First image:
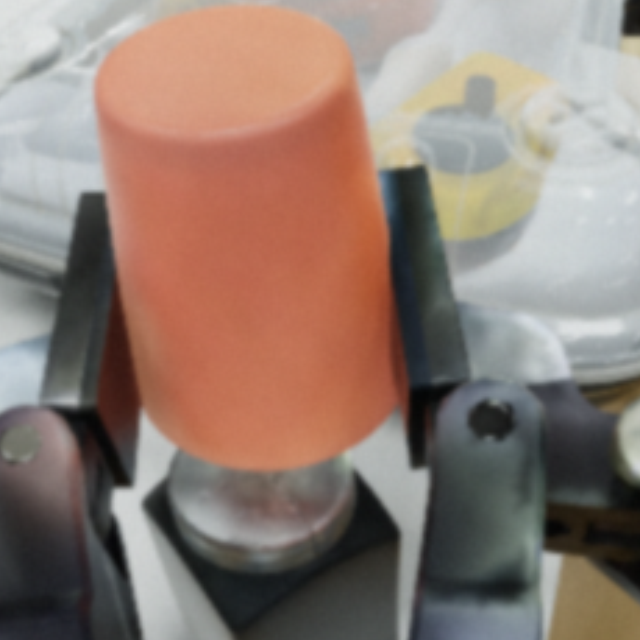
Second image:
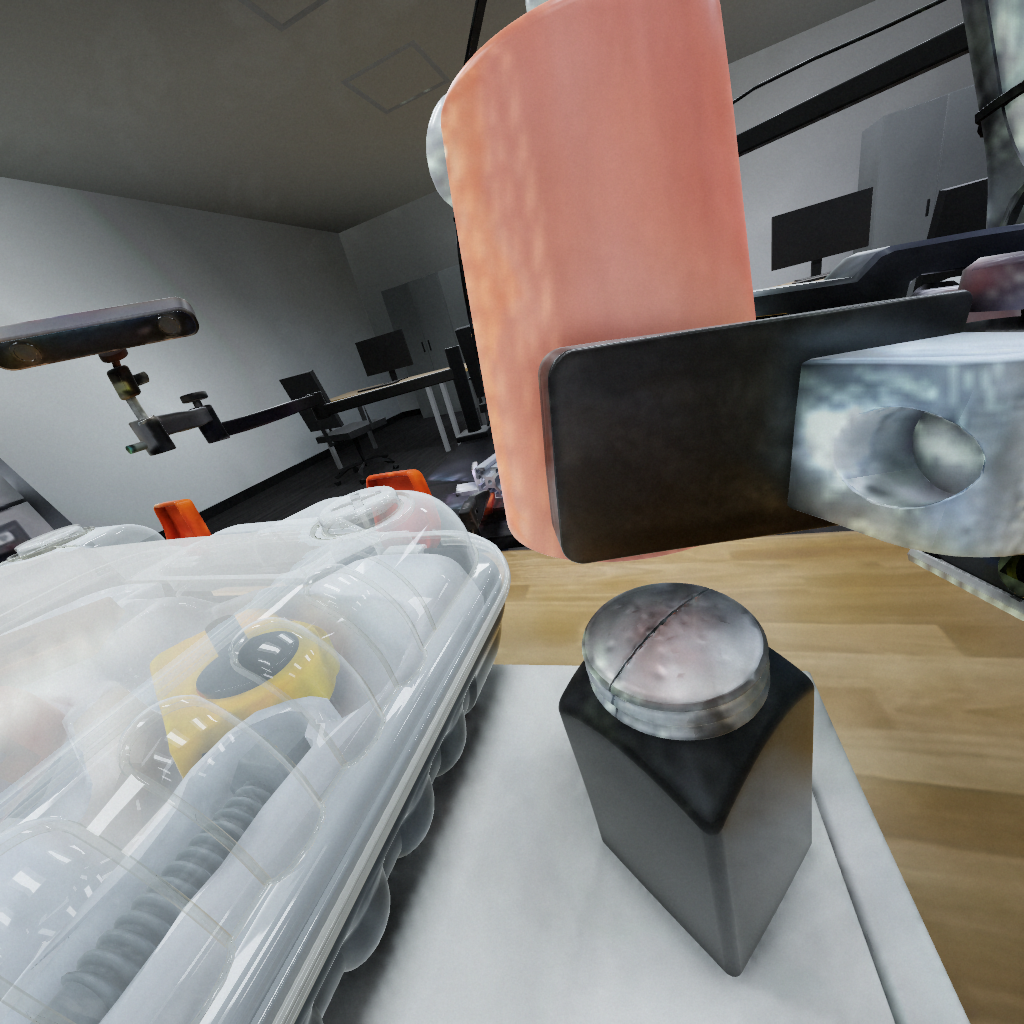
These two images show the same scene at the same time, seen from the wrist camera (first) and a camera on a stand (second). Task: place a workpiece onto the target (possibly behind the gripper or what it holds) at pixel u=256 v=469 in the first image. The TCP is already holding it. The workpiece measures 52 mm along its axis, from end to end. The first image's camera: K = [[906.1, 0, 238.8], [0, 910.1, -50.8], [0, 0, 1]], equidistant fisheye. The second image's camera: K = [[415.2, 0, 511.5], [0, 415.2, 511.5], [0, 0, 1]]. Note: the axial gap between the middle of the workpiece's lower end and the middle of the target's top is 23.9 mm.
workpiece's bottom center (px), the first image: (271, 362)
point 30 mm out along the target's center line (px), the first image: (236, 353)
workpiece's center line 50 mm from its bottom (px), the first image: (222, 75)
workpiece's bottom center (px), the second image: (628, 493)
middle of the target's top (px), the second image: (672, 620)
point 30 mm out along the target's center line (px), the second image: (654, 461)
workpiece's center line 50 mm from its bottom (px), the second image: (571, 98)
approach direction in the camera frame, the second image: [0.24, 0.89, 0.40]
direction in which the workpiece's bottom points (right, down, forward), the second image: [0.25, 0.87, 0.42]
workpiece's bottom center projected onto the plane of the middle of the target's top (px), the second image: (645, 609)
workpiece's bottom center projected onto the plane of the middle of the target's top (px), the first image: (283, 452)
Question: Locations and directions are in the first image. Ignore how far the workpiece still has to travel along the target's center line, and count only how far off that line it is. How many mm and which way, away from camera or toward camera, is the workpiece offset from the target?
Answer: 2.7 mm away from the camera.
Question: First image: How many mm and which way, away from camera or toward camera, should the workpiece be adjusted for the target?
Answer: 2.7 mm toward the camera.
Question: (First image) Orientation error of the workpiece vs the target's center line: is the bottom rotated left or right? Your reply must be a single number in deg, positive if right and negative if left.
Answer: +1
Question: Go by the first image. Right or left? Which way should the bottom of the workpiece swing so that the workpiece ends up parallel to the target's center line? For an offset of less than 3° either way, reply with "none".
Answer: none
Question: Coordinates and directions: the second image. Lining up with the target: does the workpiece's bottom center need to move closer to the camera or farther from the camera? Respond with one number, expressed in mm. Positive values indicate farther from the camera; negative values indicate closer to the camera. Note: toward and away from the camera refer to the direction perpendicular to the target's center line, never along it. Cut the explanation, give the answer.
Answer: -3.2
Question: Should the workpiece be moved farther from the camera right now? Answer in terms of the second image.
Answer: No
